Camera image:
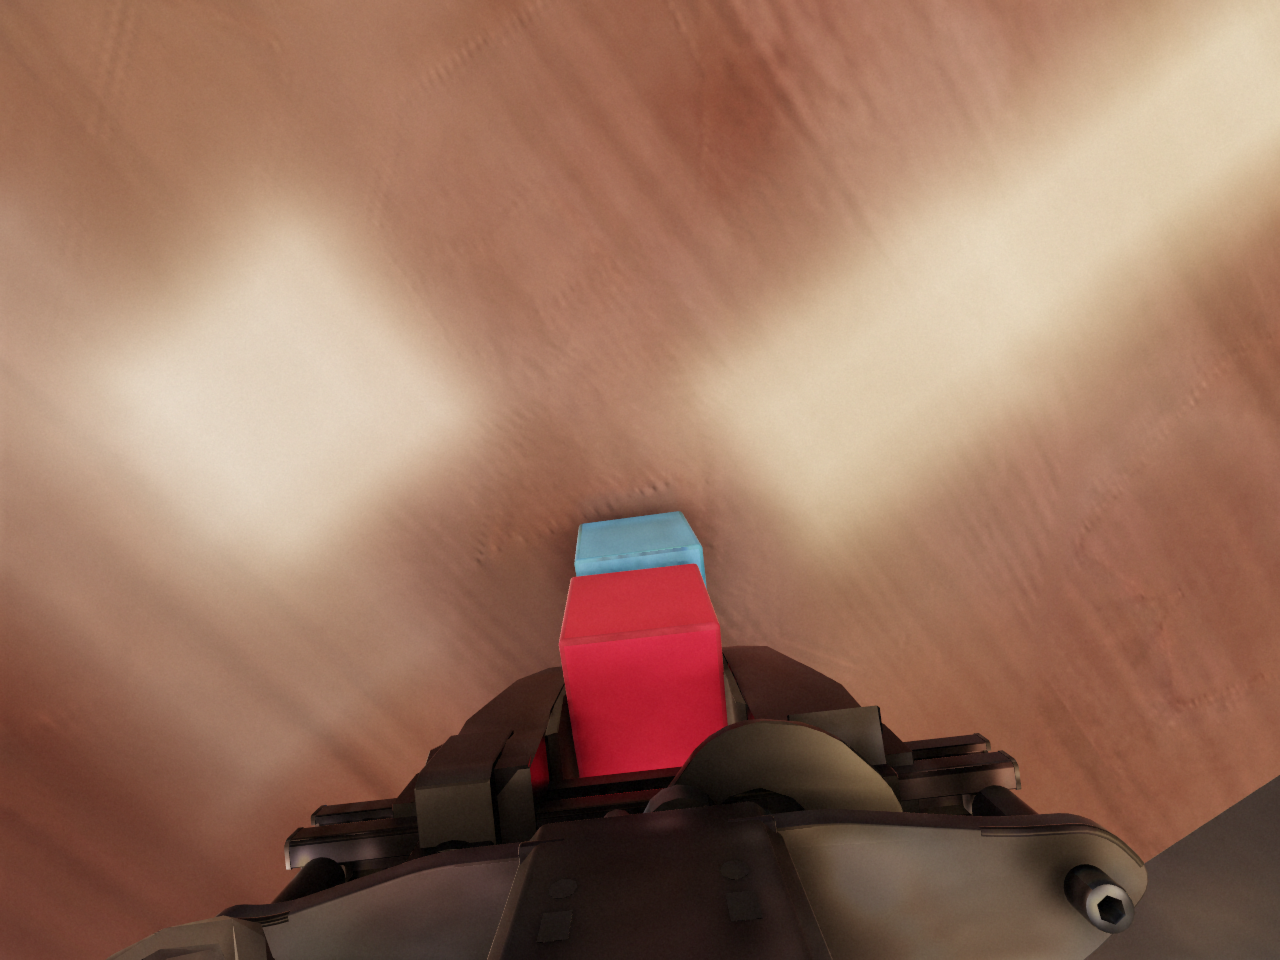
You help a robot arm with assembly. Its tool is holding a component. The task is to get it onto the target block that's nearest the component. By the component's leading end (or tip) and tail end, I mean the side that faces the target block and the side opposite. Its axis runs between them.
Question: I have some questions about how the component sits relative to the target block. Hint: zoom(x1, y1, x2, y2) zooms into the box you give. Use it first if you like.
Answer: zoom(440, 430, 890, 880)
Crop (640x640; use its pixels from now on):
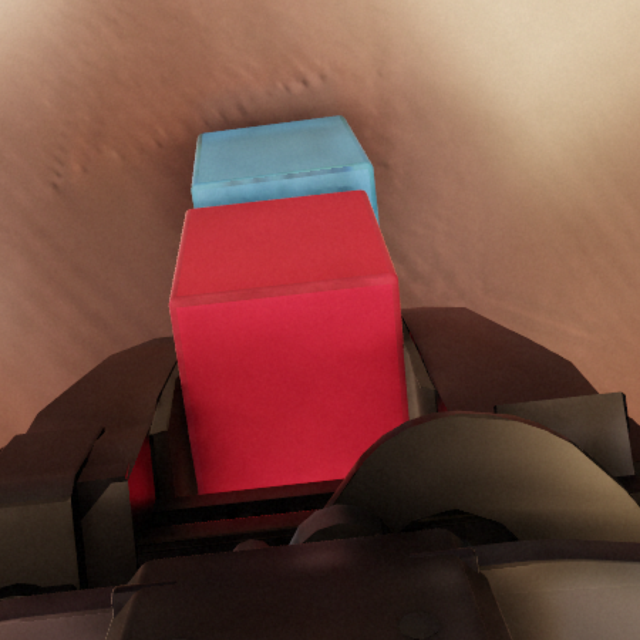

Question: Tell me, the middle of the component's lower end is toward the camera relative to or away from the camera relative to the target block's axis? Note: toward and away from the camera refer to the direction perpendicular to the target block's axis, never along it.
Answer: away

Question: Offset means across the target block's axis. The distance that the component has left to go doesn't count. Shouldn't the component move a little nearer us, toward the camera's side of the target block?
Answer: Yes

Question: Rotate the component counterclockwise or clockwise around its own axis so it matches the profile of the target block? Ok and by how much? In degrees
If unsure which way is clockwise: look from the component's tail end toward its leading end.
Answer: counterclockwise, 1°

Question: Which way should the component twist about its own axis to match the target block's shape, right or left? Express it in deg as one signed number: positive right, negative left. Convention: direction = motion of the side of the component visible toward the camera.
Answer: -1

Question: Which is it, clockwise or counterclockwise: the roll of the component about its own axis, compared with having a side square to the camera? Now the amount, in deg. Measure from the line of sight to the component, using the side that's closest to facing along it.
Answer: counterclockwise, 2°

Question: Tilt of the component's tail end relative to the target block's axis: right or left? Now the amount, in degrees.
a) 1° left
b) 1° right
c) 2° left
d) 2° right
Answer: c

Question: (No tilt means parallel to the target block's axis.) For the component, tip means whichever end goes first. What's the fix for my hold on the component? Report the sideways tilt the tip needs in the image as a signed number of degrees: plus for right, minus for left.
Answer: -2°

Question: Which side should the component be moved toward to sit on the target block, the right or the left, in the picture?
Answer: right

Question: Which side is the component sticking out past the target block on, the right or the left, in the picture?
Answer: left

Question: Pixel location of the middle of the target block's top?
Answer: [304, 344]

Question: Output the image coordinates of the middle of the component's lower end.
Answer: [296, 370]

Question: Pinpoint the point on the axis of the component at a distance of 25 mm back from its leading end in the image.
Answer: [304, 477]

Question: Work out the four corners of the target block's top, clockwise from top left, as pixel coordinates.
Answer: [187, 185], [374, 158], [409, 486], [241, 513]

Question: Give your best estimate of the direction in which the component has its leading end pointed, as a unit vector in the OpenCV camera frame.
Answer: [-0.03, -0.24, 0.97]

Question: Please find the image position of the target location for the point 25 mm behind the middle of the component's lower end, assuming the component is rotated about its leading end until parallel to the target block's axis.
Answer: [311, 476]

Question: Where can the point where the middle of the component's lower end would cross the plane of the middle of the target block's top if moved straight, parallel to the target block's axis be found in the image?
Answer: [295, 365]
